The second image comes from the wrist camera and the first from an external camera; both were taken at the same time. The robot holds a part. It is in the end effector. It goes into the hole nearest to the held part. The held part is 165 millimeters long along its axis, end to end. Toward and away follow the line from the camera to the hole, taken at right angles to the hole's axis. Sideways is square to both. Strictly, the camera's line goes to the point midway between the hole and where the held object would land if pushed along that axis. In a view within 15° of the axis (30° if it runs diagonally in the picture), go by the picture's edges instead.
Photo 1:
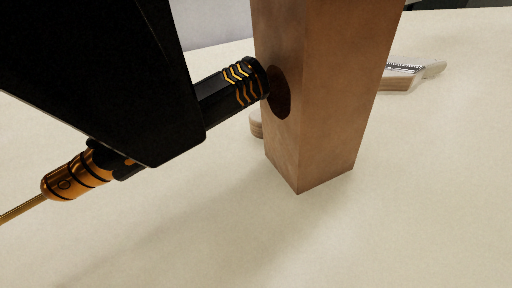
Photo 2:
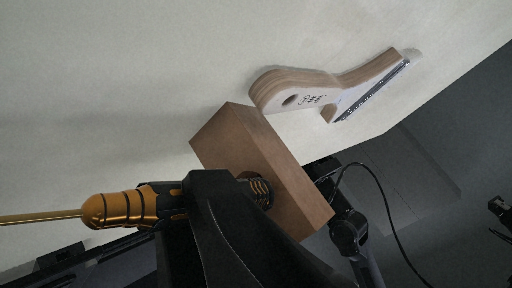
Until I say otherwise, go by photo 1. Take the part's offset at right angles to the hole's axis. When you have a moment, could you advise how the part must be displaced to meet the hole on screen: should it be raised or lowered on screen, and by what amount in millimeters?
Lowered, 8.8 mm

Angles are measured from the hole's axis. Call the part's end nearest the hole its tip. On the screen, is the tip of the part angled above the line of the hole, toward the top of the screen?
Yes

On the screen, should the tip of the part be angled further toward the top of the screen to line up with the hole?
No

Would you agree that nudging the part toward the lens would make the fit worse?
No

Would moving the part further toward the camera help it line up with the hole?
Yes
